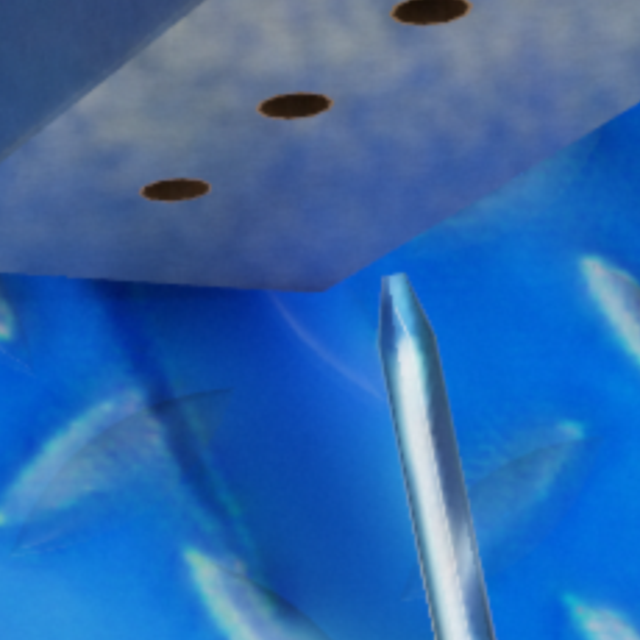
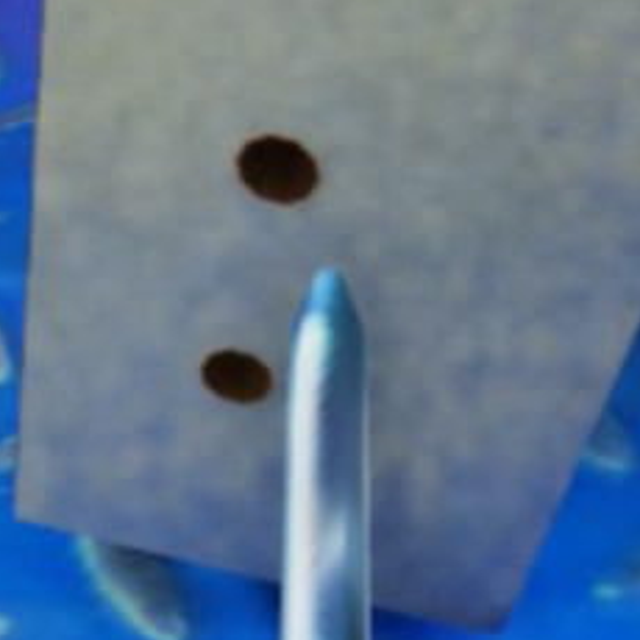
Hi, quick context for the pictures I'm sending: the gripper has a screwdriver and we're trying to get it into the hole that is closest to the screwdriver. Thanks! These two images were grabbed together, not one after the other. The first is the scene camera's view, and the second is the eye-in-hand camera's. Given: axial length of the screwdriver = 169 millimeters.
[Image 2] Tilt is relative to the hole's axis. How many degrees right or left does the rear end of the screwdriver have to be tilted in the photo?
10° left.
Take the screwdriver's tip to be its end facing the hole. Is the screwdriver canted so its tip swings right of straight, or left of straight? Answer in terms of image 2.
Left
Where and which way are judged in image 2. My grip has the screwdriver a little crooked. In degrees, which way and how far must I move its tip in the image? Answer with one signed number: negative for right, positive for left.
-10°
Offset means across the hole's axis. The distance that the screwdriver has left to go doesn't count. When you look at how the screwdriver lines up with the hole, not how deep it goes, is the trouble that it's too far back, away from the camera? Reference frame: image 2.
No
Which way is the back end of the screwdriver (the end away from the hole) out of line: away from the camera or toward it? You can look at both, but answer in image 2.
Away from the camera
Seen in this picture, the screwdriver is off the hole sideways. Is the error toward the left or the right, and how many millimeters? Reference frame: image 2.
Toward the right, 6.5 mm
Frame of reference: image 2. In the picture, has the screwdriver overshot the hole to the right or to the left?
It has overshot to the right.
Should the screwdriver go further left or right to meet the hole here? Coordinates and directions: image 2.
left
